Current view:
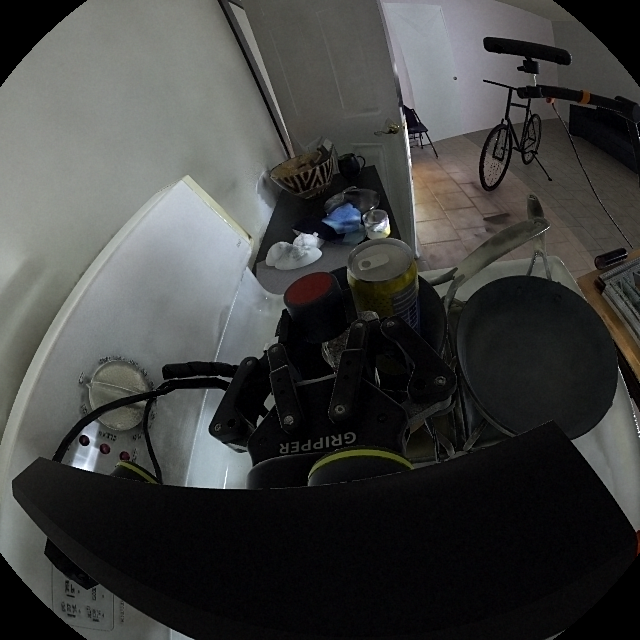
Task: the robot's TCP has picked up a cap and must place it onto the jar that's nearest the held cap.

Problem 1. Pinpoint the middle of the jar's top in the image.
(340, 338)
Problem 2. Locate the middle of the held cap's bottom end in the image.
(325, 322)
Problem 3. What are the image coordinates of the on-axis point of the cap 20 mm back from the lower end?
(315, 302)
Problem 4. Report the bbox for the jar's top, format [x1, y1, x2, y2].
[321, 322, 359, 355]
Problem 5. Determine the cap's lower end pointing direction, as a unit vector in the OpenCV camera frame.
[0.35, 0.71, 0.61]
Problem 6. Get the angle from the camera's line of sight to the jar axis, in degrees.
37°
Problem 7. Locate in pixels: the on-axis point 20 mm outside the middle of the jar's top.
(334, 323)
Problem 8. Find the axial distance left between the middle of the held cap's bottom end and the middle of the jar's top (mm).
24.1 mm
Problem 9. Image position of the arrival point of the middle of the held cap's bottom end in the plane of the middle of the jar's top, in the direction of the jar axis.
(333, 339)
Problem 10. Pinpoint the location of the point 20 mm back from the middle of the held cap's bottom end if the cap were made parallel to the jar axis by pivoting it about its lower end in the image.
(316, 305)
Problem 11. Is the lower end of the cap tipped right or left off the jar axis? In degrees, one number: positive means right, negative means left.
0
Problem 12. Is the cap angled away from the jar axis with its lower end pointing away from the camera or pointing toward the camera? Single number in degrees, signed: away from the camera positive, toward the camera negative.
-10
